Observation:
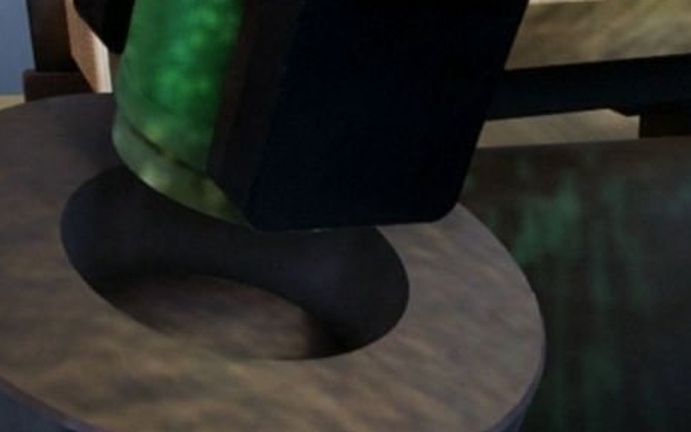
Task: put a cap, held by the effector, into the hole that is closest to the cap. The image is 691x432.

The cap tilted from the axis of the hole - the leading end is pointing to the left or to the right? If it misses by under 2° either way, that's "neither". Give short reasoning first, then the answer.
Leading end at [246, 160]
10 mm back along its center line: [272, 63]
If it were straight, that would be at [270, 64]
The difference has a component of 2.0 px to the right
At about 11.36 px/mm, that's 2.0 / 11.36 = 0.2 mm
Its back end leans asin(0.2 / 10) = 1° that way, so its leading end points to the left
Answer: neither
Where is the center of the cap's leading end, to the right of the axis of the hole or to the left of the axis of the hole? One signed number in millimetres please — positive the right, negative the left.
-1.4
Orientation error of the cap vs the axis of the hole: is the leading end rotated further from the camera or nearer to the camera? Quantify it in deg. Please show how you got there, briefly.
Leading end at [246, 160]
10 mm back along its center line: [272, 63]
If it were straight, that would be at [270, 64]
The difference has a component of 1.1 px further from the camera
At about 4.58 px/mm, that's 1.1 / 4.58 = 0.2 mm
Its back end leans asin(0.2 / 10) = 1° that way, so its leading end points nearer to the camera
Answer: Nearer, 1°
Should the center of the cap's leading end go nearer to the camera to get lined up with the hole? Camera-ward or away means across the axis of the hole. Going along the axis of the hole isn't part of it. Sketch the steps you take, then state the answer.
Leading end at [246, 160], hole at [241, 249]
Gap along the axis ≈ 2.9 mm
Pushed straight in, it lands at [240, 186]
Its miss has a component of 60.6 px further from the camera
Scale that way ≈ 5.58 px/mm
Offset = 60.6 / 5.58 = 10.9 mm
Answer: Yes
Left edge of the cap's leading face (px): [113, 122]
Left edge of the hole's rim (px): [64, 205]
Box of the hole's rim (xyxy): [60, 157, 409, 360]
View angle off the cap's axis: 63°
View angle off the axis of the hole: 58°
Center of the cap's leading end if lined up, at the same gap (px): [248, 222]
